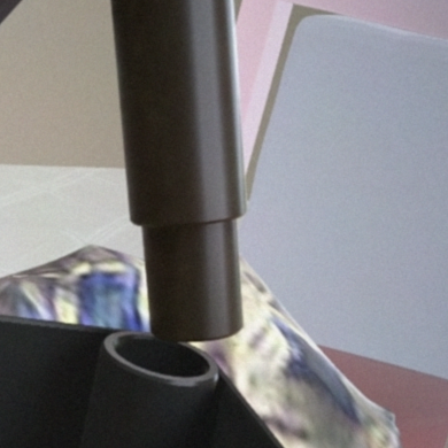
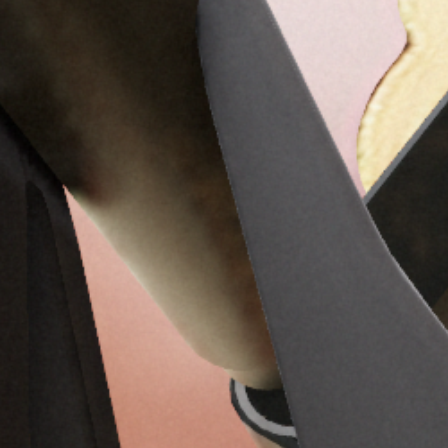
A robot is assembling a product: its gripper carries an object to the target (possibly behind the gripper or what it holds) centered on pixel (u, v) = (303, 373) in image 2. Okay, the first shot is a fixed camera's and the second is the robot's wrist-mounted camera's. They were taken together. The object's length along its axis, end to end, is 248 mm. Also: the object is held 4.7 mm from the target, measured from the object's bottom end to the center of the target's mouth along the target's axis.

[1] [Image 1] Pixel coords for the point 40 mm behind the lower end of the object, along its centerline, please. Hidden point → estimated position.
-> (175, 57)

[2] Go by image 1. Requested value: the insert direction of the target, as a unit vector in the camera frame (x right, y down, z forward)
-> [-0.18, 0.93, 0.34]

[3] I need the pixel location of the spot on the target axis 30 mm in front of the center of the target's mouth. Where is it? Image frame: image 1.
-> (212, 162)

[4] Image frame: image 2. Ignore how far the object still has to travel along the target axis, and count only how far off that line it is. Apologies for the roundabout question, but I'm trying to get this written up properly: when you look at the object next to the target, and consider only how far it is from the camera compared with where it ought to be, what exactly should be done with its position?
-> Move it closer to the camera

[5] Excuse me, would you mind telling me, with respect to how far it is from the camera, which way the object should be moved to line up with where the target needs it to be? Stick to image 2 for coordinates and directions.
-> Nearer the camera

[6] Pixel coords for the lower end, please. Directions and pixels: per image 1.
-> (196, 331)

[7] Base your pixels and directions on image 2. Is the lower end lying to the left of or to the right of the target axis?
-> left

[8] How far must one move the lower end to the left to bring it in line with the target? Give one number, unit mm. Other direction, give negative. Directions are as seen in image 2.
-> -2

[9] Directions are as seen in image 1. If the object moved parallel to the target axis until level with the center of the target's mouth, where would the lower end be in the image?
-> (189, 360)

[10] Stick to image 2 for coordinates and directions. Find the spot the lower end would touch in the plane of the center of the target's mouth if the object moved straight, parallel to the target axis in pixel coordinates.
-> (277, 355)

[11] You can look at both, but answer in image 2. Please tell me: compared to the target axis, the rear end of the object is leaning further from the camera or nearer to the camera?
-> nearer

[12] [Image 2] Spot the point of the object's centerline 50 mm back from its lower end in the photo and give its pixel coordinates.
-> (192, 202)

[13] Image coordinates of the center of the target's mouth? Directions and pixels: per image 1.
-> (160, 355)

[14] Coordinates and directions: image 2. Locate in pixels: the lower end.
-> (268, 335)

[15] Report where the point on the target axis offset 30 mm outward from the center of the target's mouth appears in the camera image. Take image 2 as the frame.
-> (240, 229)

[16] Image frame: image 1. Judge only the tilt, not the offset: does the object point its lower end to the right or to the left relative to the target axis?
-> right

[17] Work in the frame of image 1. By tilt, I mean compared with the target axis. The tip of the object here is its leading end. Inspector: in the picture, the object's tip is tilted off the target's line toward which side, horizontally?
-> Right
